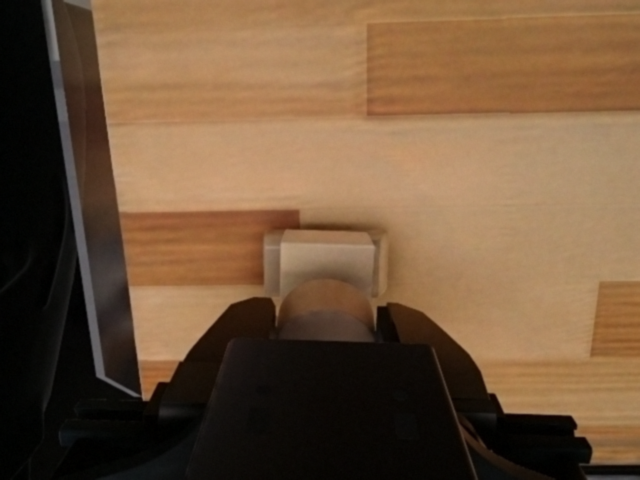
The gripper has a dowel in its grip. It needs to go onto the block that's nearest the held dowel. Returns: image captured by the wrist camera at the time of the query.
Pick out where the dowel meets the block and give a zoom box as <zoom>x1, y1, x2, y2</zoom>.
<zoom>260, 170, 490, 400</zoom>
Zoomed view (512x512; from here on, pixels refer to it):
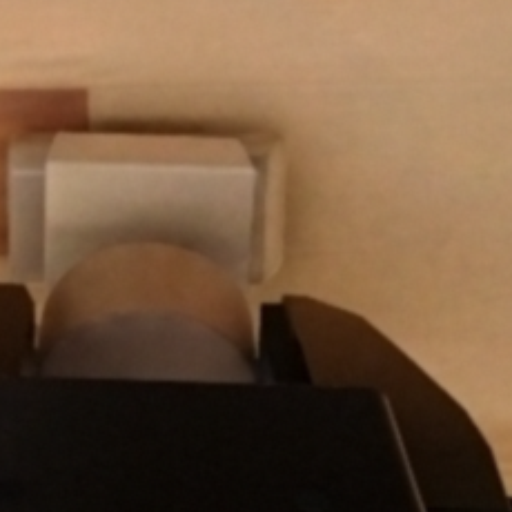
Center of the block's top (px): x=147, y=264
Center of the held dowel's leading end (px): x=146, y=330
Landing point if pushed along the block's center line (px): x=149, y=278

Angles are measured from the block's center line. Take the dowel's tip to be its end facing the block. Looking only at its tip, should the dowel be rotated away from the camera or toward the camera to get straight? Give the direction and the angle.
Away from the camera, 11.9°

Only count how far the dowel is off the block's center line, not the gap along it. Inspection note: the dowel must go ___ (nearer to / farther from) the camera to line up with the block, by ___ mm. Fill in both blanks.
Nearer to, 2.2 mm

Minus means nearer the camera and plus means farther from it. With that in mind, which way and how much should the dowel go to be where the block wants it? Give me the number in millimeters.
-2.2 mm

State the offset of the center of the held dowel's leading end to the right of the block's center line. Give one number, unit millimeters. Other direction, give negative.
0.4

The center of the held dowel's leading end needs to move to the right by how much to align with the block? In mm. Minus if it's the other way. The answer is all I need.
-0.4
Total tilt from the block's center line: 12.0°
